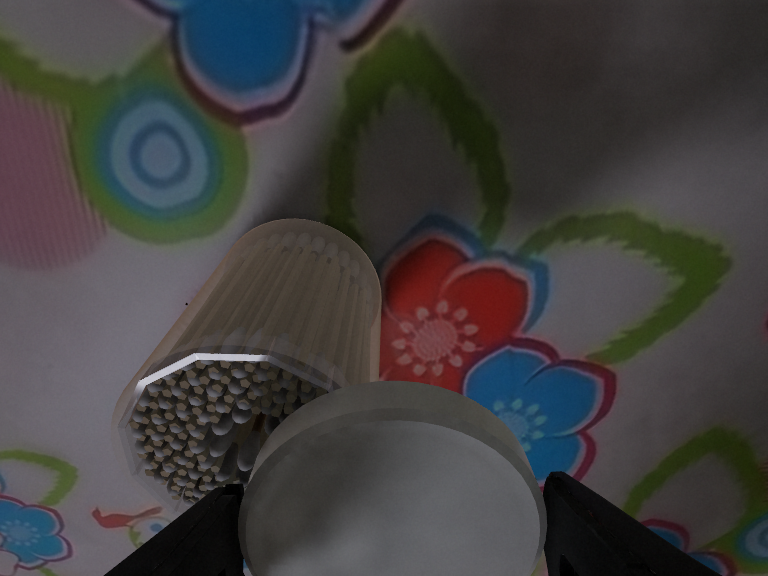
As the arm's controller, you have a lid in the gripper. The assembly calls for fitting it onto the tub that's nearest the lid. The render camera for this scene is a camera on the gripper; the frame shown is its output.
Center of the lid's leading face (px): (392, 502)
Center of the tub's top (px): (245, 455)
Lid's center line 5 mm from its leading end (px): (393, 523)
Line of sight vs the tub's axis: 48 degrees
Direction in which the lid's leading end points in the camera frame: [-0.02, -0.36, 0.93]
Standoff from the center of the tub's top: 7.0 mm
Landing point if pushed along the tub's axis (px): (392, 473)
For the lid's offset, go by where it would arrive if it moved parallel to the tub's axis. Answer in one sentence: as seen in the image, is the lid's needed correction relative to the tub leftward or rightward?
Its needed correction is leftward.
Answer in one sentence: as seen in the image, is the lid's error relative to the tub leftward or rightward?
Its error is rightward.
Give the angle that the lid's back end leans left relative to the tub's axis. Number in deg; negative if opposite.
0
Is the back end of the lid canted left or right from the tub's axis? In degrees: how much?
0 degrees
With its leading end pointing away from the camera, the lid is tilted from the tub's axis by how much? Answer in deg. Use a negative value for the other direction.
5
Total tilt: 5 degrees
